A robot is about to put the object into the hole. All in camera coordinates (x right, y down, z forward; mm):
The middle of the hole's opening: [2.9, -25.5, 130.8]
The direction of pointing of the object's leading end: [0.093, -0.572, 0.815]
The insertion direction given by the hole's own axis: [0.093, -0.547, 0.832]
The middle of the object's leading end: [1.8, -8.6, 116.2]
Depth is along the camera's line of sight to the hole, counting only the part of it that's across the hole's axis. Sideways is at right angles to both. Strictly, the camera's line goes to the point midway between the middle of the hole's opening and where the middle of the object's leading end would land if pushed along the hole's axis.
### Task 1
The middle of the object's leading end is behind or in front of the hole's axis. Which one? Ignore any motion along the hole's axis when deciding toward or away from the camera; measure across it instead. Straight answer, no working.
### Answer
Behind
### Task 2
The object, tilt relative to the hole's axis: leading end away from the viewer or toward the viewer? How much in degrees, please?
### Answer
Toward, 2 deg
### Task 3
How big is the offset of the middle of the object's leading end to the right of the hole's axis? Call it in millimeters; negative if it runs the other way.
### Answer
+1.8
